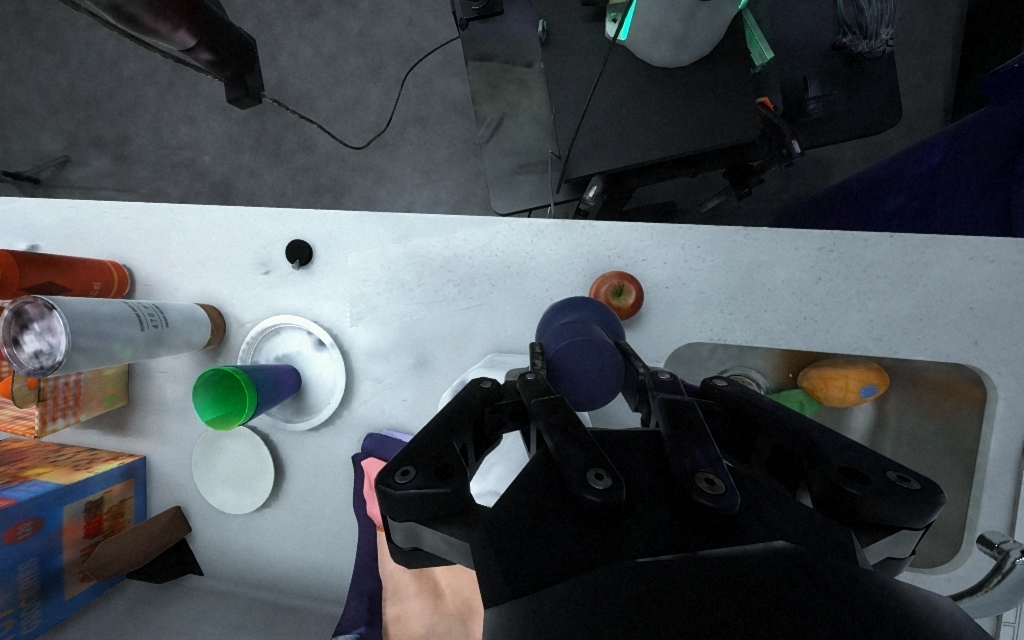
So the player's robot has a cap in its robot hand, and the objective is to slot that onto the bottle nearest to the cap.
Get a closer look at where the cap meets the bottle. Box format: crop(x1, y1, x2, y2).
crop(490, 270, 650, 430)
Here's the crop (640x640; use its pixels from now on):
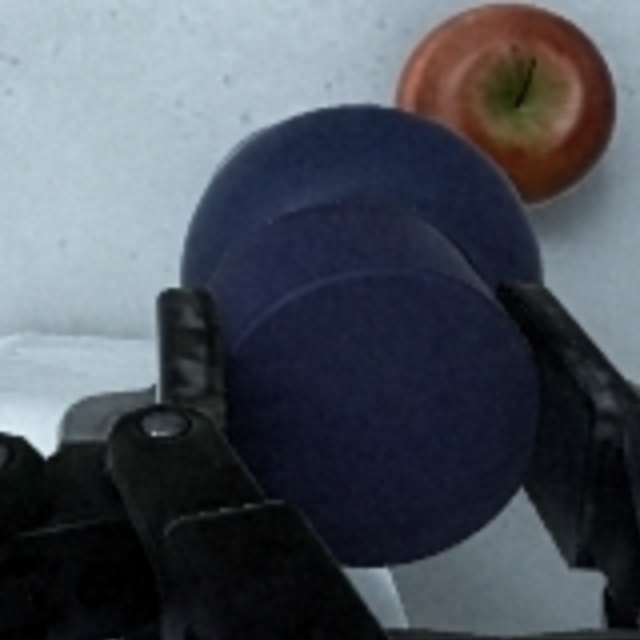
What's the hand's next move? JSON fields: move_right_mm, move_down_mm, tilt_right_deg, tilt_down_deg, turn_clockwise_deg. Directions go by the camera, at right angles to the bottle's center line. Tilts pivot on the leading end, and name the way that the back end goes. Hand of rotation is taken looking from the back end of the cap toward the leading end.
{"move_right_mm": 10.1, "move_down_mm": 0.2, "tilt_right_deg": -5, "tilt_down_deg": -15, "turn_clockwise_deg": 0}
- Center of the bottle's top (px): (387, 315)
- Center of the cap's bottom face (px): (338, 336)
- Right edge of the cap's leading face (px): (484, 334)
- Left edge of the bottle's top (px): (274, 313)
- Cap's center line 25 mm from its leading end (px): (371, 417)
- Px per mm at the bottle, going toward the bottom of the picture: 6.0
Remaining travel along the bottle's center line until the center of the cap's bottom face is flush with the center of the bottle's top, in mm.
Hard to tell from nearly end-on: probably 16 to 38 mm. A look from the side would help.
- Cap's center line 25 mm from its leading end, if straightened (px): (355, 368)
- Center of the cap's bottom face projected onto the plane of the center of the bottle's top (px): (325, 313)
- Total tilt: 15°
